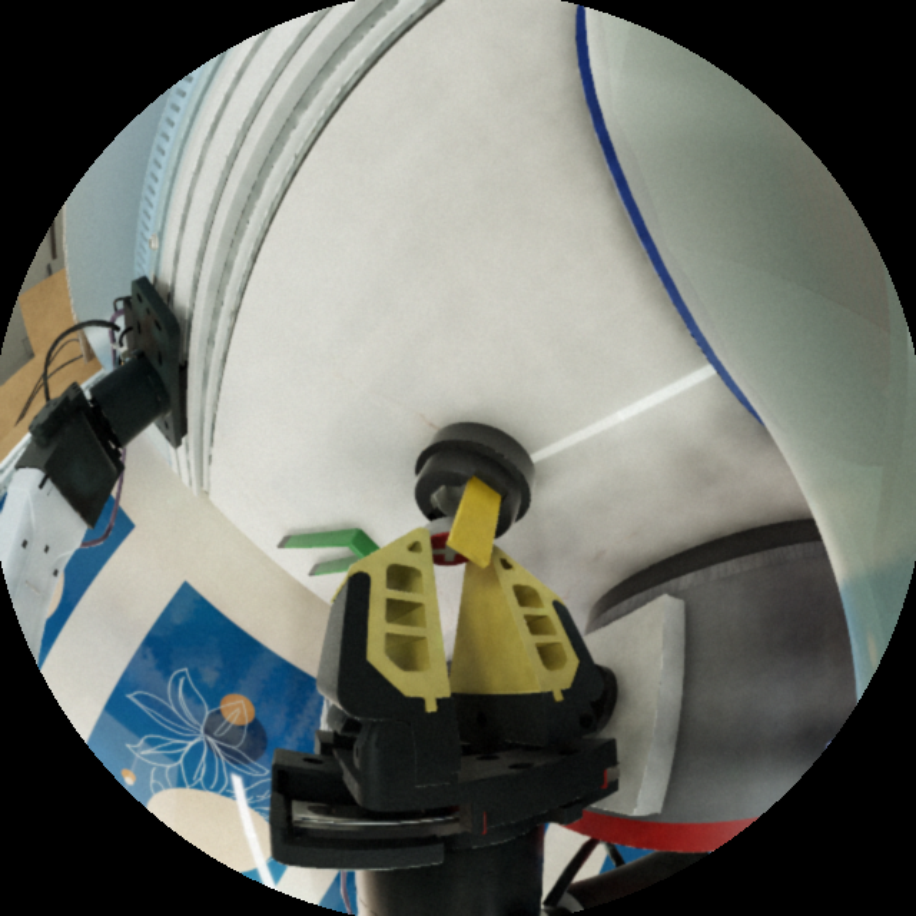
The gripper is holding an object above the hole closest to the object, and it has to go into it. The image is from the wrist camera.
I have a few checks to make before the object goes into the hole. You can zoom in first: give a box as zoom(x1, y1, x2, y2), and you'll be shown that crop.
zoom(360, 440, 510, 590)
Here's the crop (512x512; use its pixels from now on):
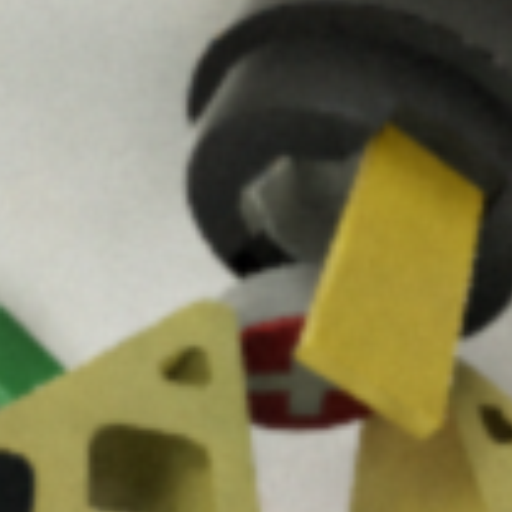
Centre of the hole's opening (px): (336, 248)
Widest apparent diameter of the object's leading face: 196 px
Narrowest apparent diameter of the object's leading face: 114 px
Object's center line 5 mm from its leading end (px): (305, 359)
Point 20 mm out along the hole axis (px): (273, 381)
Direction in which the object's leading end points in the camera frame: [-0.09, -0.64, 0.76]
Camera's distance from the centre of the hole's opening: 13.2 cm
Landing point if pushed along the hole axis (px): (337, 250)
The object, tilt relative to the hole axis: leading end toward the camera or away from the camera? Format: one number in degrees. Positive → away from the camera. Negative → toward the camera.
8
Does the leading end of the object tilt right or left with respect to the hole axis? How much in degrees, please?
24° left
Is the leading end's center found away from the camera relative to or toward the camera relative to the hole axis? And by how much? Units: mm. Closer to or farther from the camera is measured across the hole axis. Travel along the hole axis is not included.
0.4 mm away
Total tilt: 25°
